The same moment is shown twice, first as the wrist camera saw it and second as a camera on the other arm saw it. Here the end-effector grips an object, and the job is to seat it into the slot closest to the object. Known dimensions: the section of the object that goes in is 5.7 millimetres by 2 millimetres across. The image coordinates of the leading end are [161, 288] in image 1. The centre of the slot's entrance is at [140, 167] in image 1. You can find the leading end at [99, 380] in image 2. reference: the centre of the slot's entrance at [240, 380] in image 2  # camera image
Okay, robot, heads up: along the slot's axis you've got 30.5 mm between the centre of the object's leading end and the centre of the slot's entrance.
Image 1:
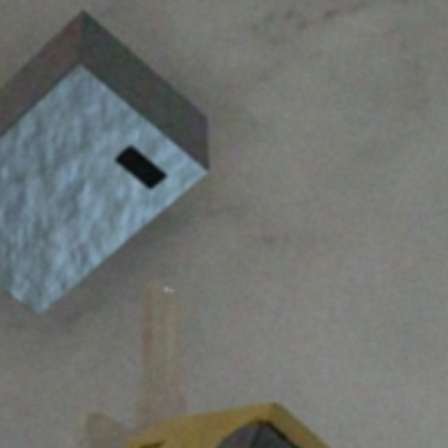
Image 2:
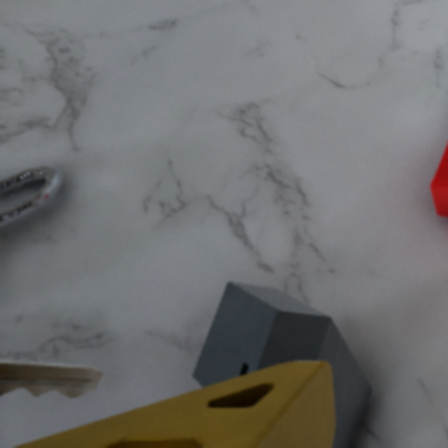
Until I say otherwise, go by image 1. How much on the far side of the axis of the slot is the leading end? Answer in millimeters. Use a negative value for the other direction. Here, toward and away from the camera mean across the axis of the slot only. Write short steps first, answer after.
Image 1: leading end at [161, 288], slot at [140, 167]
Image 2: leading end at [99, 380], slot at [240, 380]
Let g be the gap along the axis, d the offset away from image 1's camera, and s the offset to the right in image 1
s ≈ 2.9 mm
In image 1 it looks 14.6 mm out along the axis: 0.55 g + 0.83 d - 0.01 s = 14.6
In image 2 it looks 26.4 mm out along the axis: 0.92 g + 0.35 d - 0.19 s = 26.4
Solving: g = 30.2 mm, d = -2.4 mm
Answer: -2.4
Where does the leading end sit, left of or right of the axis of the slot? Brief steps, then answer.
Leading end at [161, 288], slot at [140, 167]
Gap along the axis ≈ 30.5 mm
Pushed straight in, it lands at [162, 152]
Its miss has a component of 21.1 px right
Scale that way ≈ 7.22 px/mm
Offset = 21.1 / 7.22 = 2.9 mm
Answer: Right
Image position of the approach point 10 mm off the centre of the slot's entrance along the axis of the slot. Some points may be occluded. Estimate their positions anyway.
[139, 209]
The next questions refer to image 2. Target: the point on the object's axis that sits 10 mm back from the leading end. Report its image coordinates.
[41, 378]
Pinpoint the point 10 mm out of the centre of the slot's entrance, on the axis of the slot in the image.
[197, 378]
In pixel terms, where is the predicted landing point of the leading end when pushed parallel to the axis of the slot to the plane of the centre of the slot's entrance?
[245, 387]
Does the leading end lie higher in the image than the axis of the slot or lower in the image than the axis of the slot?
Lower
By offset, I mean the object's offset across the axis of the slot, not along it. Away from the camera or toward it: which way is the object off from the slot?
toward
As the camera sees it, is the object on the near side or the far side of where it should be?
the near side
